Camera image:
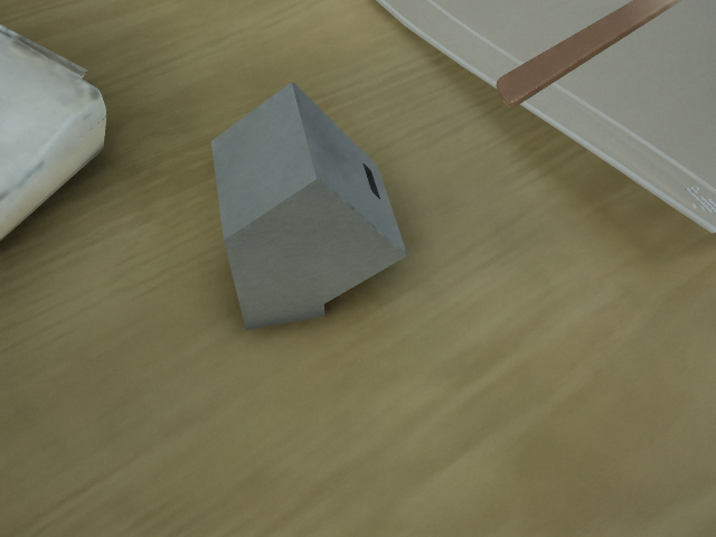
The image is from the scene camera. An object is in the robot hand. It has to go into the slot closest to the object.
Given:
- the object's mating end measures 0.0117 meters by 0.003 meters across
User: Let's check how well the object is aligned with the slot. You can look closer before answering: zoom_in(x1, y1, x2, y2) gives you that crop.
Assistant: zoom_in(330, 0, 650, 320)
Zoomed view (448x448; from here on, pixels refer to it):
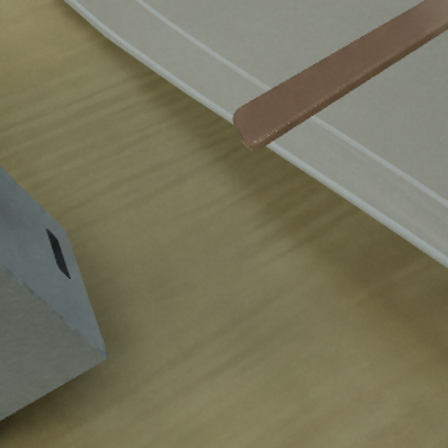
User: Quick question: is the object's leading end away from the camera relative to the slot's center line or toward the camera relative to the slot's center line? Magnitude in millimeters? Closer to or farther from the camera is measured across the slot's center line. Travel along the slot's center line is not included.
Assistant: toward, 2.0 mm
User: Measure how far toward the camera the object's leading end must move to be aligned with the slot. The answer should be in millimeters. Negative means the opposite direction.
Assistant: -2.0
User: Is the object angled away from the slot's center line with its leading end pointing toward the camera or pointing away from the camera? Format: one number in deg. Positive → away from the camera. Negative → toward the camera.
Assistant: -0.3
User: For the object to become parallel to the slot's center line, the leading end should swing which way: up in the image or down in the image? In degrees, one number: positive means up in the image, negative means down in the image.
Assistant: -1.3
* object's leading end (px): [239, 134]
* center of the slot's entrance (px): [58, 253]
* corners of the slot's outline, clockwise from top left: [45, 226], [57, 238], [71, 280], [58, 268]
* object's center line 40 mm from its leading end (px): [413, 28]
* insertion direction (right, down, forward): [-0.81, 0.48, 0.34]
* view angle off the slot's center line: 75.3°
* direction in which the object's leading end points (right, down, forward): [-0.83, 0.46, 0.33]
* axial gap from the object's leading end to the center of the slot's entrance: 49.4 mm
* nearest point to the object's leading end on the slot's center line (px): [240, 136]
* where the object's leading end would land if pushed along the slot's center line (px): [55, 252]
